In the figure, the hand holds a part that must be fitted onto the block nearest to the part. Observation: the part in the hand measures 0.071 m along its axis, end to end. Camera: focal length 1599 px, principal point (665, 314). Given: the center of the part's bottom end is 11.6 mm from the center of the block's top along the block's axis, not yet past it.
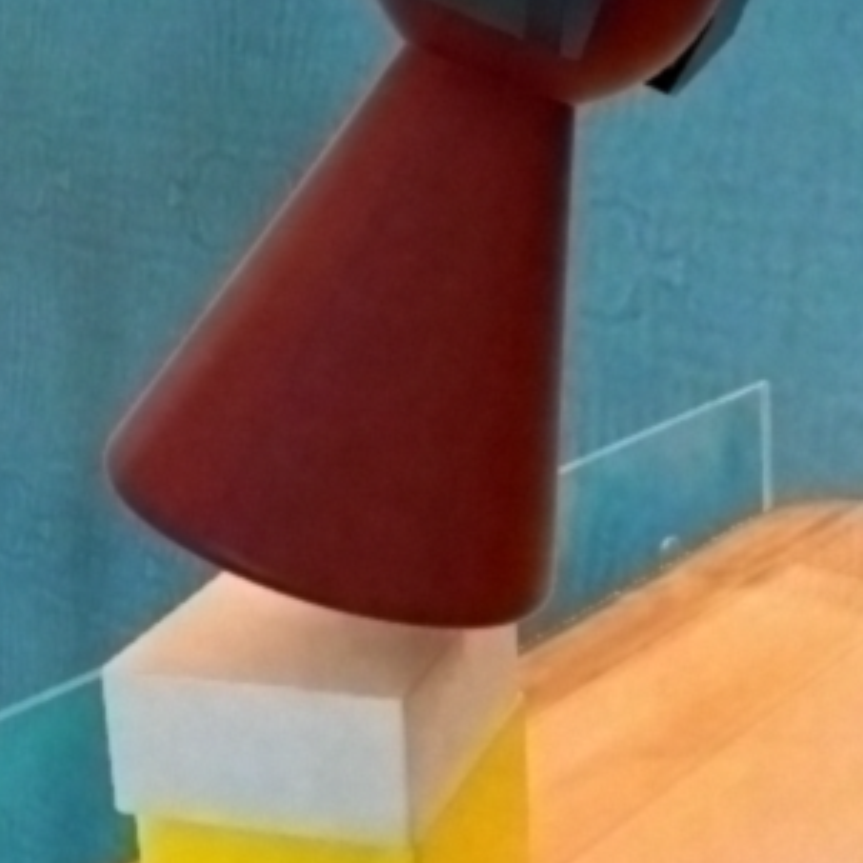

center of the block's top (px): (320, 613)
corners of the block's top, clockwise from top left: (94, 667), (254, 543), (518, 566), (405, 701)
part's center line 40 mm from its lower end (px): (489, 87)
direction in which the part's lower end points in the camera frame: [-0.35, 0.93, 0.13]
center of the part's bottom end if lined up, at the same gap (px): (312, 494)
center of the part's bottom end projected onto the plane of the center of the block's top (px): (339, 653)
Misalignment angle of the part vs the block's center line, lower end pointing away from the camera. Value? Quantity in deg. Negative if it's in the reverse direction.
-1
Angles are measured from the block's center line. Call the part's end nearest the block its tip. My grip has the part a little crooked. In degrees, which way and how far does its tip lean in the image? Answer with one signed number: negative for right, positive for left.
22°
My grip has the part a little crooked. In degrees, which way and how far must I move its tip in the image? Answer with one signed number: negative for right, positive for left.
-22°
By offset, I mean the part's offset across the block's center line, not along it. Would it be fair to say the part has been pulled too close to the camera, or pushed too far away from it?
pulled
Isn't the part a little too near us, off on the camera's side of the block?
Yes
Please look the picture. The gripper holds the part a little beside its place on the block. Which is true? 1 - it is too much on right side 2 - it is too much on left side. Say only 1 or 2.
1
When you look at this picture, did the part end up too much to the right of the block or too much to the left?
right
